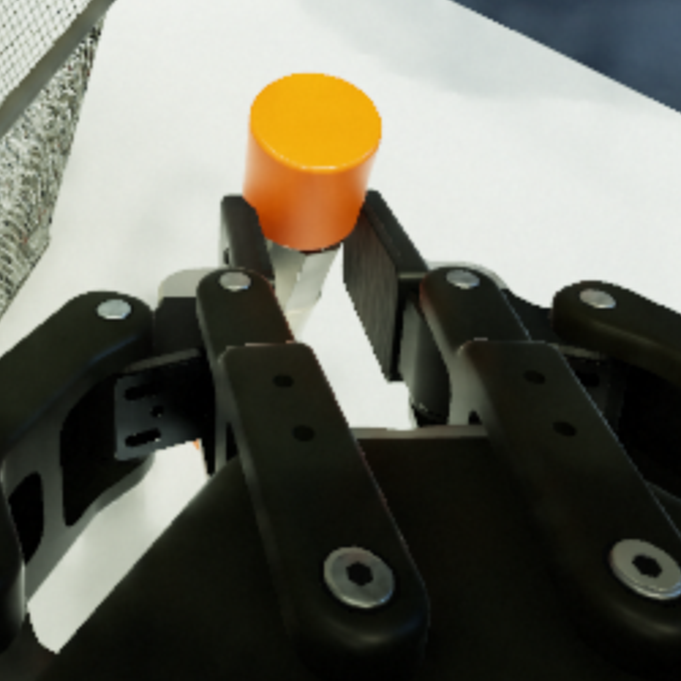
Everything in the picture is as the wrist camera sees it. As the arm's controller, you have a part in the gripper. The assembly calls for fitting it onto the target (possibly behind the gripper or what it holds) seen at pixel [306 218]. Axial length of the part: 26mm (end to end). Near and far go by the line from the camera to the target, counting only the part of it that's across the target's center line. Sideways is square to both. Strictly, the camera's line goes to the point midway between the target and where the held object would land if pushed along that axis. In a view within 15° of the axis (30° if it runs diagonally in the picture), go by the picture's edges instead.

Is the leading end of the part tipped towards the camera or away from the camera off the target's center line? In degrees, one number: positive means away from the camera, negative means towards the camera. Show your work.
If it were straight, the part would be seen about 44° from end-on
It's seen about 36° from end-on
Its rear end leans 44 - 36 = 8° towards the camera, so its leading end points away from the camera
Answer: +8

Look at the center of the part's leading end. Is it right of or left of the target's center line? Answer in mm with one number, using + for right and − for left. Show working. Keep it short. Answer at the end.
Leading end at (300, 201), target at (306, 218)
Gap along the axis ≈ 4.9 mm
Pushed straight on, it lands at (294, 216)
Its miss has a component of 11.2 px left
Scale that way ≈ 4.82 px/mm
Offset = 11.2 / 4.82 = 2.3 mm
Answer: -2.3

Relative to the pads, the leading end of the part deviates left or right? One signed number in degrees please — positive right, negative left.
+1
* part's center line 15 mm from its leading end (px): (308, 156)
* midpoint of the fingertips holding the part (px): (297, 230)
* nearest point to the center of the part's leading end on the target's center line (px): (312, 203)
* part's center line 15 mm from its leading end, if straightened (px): (319, 151)
